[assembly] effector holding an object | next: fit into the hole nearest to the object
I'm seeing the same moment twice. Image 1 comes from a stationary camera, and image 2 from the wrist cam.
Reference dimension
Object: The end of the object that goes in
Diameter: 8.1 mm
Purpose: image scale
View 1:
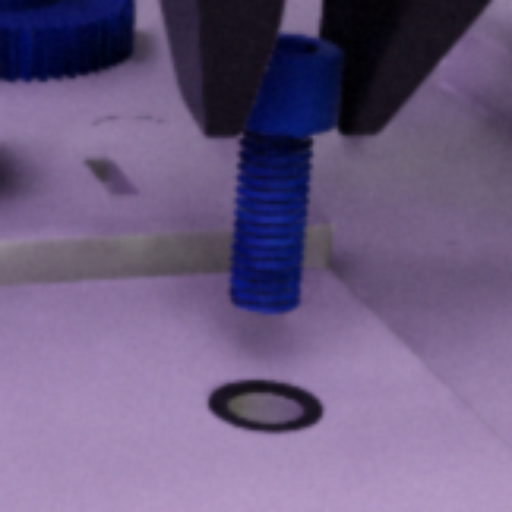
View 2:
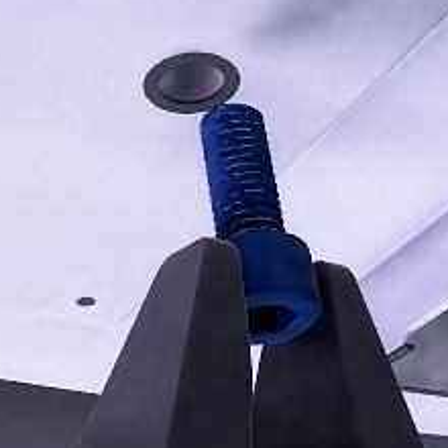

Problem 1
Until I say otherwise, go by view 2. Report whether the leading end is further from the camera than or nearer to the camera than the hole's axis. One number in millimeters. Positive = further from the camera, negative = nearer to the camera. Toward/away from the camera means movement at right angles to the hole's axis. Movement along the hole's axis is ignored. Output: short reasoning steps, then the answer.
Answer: View 2: leading end at (231, 121), hole at (191, 84)
View 1: leading end at (264, 300), hole at (265, 405)
Let g be the gap along the axis, d the offset away from view 2's camera, and s the offset to the right in view 2
s ≈ 4.5 mm
In view 2 it looks 5.1 mm out along the axis: 0.78 g + 0.63 d - 0.01 s = 5.1
In view 1 it looks 11.8 mm out along the axis: 0.9 g - 0.24 d + 0.37 s = 11.8
Solving: g = 10.1 mm, d = -4.3 mm
Final answer: -4.3
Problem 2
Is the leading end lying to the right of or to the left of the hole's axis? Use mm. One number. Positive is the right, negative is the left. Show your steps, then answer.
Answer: Leading end at (231, 121), hole at (191, 84)
Gap along the axis ≈ 10.1 mm
Pushed straight in, it lands at (222, 59)
Its miss has a component of 33.7 px to the right
Scale that way ≈ 7.56 px/mm
Offset = 33.7 / 7.56 = 4.5 mm
Final answer: 4.5
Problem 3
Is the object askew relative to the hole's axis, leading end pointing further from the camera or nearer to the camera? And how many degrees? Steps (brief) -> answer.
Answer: If it were straight, the object would be seen about 53° from end-on
It's seen about 52° from end-on
Its back end leans 53 - 52 = 1° nearer to the camera, so its leading end points further from the camera
Final answer: 1° further
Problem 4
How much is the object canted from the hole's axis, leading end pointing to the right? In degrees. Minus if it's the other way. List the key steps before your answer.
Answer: Leading end at (231, 121)
20 mm back along its center line: (254, 256)
If it were straight, that would be at (249, 260)
The difference has a component of 5.4 px to the right
At about 8.74 px/mm, that's 5.4 / 8.74 = 0.6 mm
Its back end leans asin(0.6 / 20) = 2° that way, so its leading end points to the left
Final answer: -2
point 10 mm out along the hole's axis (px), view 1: (273, 323)
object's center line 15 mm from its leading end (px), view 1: (274, 169)
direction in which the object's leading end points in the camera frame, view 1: [-0.08, 0.88, 0.47]
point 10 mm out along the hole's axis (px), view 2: (198, 144)
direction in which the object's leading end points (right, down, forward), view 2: [-0.13, -0.79, 0.60]
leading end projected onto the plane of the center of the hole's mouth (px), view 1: (257, 381)
